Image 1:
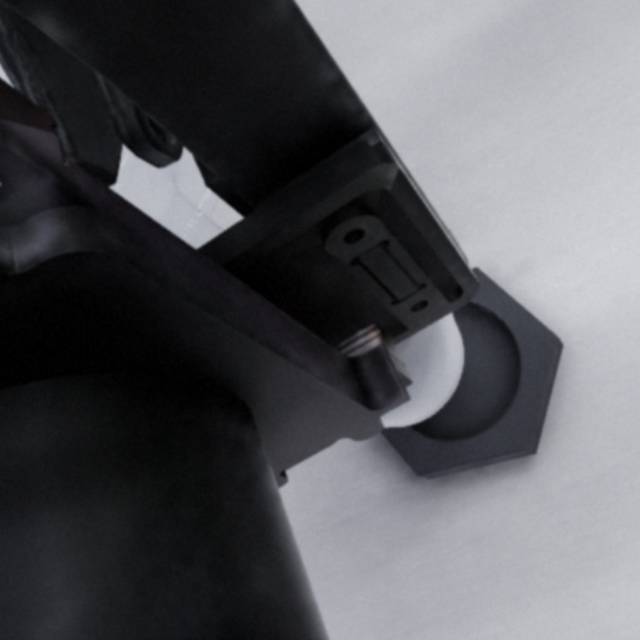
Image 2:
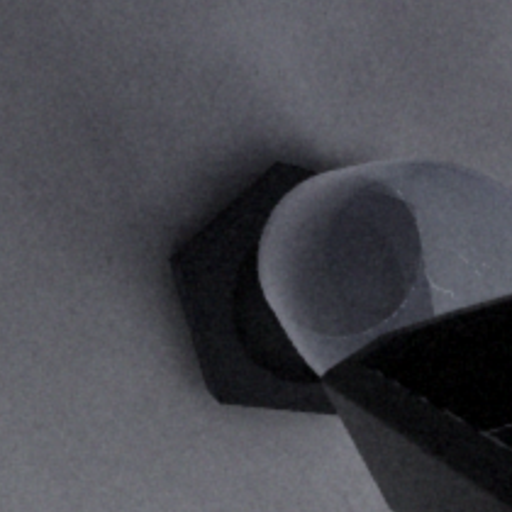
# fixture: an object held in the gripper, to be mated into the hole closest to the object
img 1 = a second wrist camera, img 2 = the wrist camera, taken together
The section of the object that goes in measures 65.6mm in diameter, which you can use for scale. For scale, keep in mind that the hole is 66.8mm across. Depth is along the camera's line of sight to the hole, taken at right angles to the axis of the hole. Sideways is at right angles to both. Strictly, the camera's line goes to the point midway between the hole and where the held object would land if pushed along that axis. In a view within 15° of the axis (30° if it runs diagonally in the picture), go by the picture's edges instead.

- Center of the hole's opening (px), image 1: (448, 368)
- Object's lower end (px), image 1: (398, 358)
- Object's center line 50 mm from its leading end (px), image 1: (354, 330)
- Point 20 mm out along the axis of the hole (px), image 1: (434, 358)
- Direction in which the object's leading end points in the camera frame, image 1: [0.46, 0.33, 0.82]
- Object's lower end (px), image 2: (346, 256)
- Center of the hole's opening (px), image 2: (323, 298)
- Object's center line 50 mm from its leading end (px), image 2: (414, 284)
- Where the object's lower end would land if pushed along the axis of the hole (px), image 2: (328, 249)
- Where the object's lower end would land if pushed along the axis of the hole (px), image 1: (410, 366)
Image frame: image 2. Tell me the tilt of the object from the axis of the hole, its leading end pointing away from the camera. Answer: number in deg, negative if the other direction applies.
0
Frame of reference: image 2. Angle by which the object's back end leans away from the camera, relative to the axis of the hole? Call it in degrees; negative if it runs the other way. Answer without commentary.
0
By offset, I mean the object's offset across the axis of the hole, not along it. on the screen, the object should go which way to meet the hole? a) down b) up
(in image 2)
a
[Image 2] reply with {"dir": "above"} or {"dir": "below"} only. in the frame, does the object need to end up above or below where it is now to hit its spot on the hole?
{"dir": "below"}
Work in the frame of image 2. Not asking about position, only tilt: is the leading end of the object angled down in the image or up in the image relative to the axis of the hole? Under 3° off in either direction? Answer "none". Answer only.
none
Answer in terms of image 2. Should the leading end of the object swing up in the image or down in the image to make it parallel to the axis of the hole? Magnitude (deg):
0°
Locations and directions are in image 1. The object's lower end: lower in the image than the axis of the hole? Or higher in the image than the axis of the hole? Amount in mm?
Higher, 3 mm
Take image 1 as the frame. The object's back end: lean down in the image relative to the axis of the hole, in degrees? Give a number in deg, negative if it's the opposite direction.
0
